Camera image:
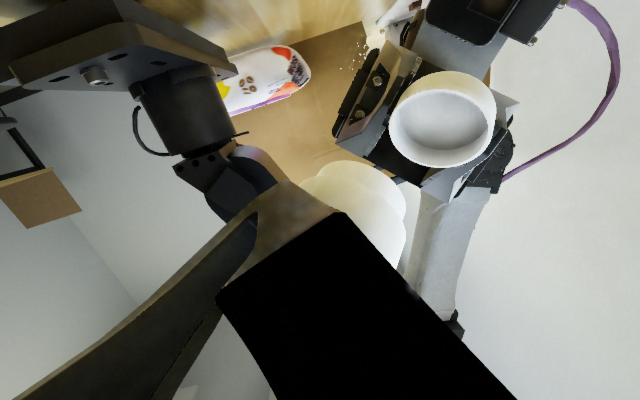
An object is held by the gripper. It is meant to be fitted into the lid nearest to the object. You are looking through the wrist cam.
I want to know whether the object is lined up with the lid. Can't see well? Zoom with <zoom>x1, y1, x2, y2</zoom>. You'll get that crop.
<zoom>250, 40, 560, 350</zoom>
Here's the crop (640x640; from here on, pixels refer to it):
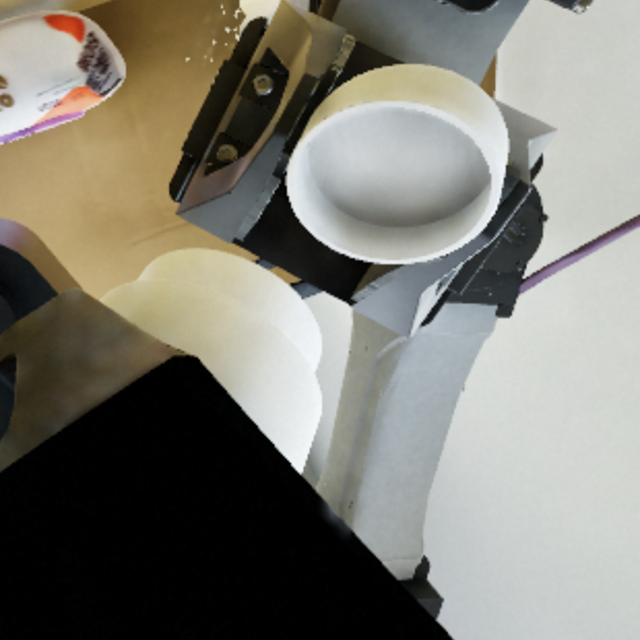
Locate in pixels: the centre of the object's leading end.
[223, 326]
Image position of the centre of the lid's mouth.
[383, 192]
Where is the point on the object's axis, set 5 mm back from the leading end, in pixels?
[210, 350]
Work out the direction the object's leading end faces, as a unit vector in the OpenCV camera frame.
[0.45, -0.70, 0.55]
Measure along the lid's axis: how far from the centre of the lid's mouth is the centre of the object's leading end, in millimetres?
35.4 mm
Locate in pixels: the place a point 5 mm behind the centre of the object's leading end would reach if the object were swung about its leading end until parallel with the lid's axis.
[210, 352]
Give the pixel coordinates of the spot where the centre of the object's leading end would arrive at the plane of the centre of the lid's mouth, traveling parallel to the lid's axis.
[295, 180]
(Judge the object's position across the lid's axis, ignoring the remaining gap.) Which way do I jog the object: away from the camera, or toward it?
toward
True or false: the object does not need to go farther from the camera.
True
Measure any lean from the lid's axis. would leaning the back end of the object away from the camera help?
yes
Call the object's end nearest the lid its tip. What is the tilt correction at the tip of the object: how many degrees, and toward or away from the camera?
4.8° toward the camera
